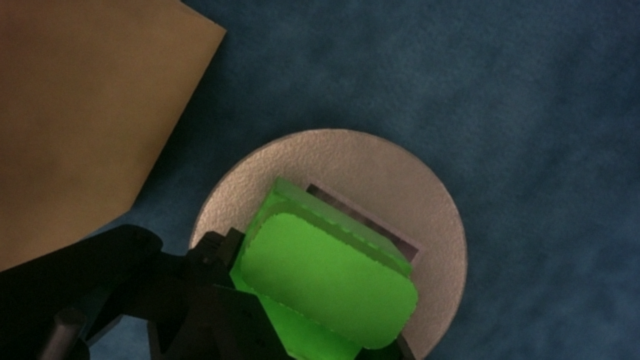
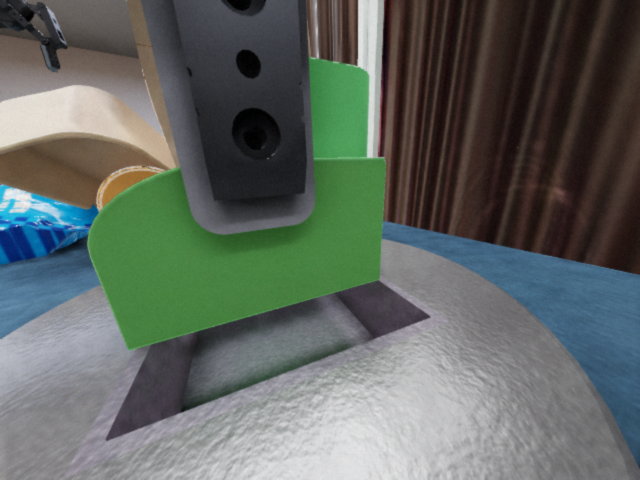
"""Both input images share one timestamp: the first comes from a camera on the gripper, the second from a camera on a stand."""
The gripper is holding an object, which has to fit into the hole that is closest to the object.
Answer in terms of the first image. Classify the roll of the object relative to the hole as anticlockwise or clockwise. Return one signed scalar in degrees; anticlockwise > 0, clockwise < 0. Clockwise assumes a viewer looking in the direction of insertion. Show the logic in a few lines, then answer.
Across its leading end, its midline runs from [244, 232] to [356, 293]
Matched to the hole, that would run from [245, 231] to [355, 295]
So it's rolled about 2° anticlockwise
Answer: 2
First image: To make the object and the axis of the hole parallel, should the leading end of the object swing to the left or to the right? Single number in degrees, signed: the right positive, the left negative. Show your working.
Leading end at [301, 263]
50 mm back along its center line: [306, 316]
If it were straight, that would be at [304, 315]
The difference has a component of 1.5 px to the right
At about 2.88 px/mm, that's 1.5 / 2.88 = 0.5 mm
Its back end leans asin(0.5 / 50) = 1° that way, so its leading end points to the left
Answer: 1
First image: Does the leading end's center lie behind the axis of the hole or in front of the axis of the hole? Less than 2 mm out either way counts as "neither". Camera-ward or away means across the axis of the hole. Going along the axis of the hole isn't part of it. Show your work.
The first image: leading end at [301, 263], hole at [331, 271]
The second image: leading end at [262, 263], hole at [279, 287]
Let g be the gap along the axis, d the offset away from the first image's camera, and s the offset to the right in the first image
s ≈ -13.4 mm
In the first image it looks -6.7 mm out along the axis: 0.38 g + 0.92 d + 0.09 s = -6.7
In the second image it looks 10.0 mm out along the axis: 0.87 g - 0.37 d - 0.32 s = 10.0
Solving: g = 3.4 mm, d = -7.4 mm
Answer: in front
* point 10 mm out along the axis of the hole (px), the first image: [333, 279]
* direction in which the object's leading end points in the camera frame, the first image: [-0.08, -0.15, 0.99]
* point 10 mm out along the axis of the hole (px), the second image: [276, 259]
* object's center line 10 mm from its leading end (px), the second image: [259, 238]
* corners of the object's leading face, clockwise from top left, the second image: [183, 252], [309, 232], [380, 280], [127, 352]
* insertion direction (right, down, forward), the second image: [0.04, 0.95, 0.30]
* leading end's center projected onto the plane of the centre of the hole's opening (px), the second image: [263, 271]
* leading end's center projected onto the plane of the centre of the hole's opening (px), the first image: [301, 261]
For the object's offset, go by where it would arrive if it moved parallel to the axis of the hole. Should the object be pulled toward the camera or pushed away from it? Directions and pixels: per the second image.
pulled
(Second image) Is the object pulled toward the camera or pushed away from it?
pushed
